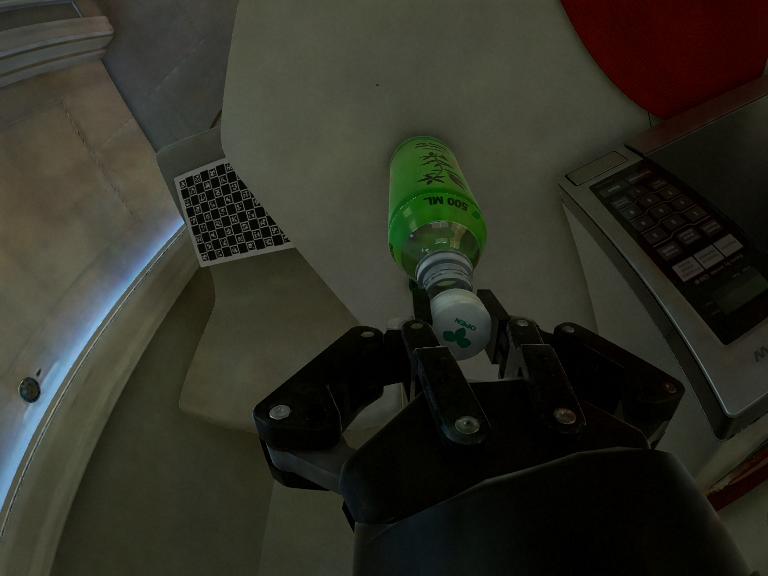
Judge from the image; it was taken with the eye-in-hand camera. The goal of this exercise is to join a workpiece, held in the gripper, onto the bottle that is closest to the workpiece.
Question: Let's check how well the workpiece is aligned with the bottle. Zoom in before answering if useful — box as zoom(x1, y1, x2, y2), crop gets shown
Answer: zoom(390, 260, 520, 390)
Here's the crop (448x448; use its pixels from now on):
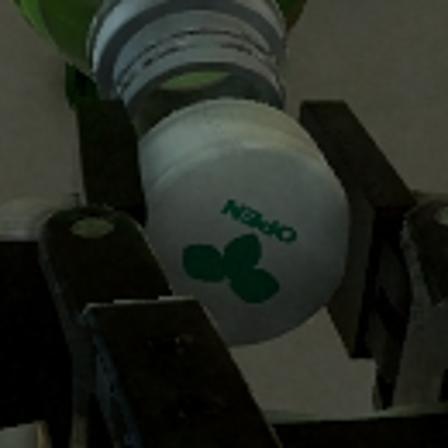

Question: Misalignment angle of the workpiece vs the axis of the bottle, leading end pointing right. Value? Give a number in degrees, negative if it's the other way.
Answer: -5.3

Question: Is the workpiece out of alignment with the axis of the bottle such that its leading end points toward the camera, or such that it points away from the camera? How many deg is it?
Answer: away, 20.4°

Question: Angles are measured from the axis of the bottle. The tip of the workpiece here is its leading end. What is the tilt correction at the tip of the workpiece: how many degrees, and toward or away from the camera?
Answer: 20.4° toward the camera

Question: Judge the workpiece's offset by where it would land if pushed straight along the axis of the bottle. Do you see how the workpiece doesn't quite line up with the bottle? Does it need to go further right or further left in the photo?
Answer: It needs to go further left.

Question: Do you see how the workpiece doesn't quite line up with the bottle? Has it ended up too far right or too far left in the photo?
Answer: It's ended up too far right.
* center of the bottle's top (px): [202, 127]
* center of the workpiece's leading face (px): [221, 197]
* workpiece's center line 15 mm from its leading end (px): [240, 243]
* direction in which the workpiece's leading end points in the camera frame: [0.03, -0.31, 0.95]
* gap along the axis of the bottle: 15 mm
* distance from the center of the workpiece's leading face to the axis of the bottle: 1 mm
